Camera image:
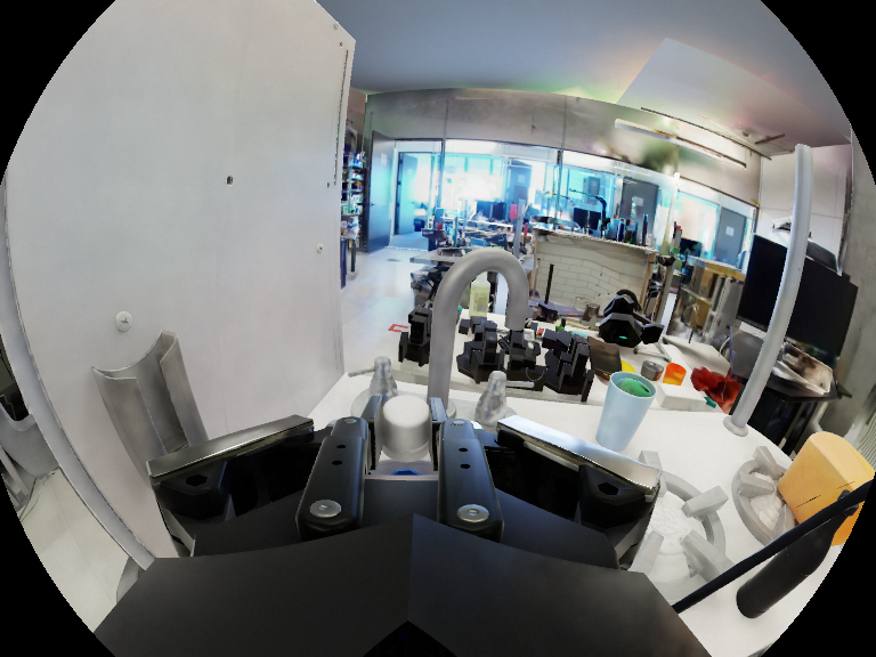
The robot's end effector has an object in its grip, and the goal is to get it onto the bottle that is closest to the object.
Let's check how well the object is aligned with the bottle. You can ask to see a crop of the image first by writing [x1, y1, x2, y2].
[360, 370, 490, 500]
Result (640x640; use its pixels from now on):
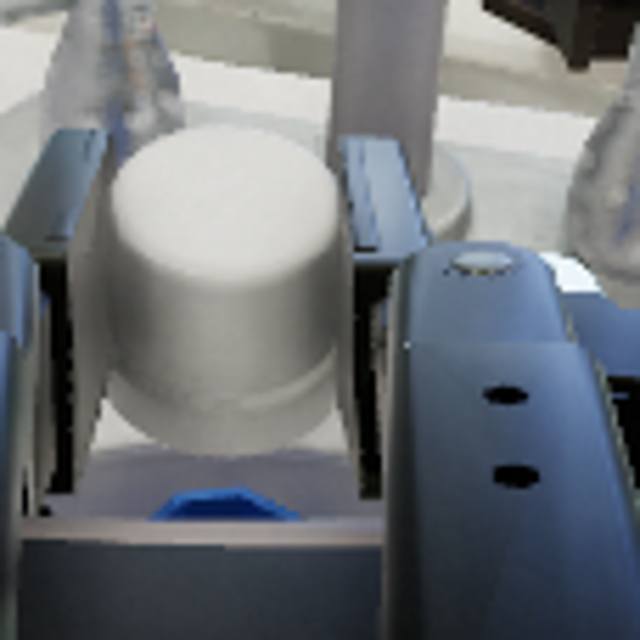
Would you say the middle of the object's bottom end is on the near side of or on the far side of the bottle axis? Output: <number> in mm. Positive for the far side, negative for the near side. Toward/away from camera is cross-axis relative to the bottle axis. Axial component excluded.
1
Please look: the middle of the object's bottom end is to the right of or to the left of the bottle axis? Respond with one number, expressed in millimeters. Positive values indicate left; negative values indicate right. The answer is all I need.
0
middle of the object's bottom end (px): (223, 361)
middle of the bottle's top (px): (224, 548)
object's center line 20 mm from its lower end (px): (225, 218)
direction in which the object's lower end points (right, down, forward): [-0.08, 0.88, 0.47]
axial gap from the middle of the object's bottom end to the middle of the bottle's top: 29 mm
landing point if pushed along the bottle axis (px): (221, 543)
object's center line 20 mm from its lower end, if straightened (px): (226, 204)
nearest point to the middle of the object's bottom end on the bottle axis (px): (226, 365)
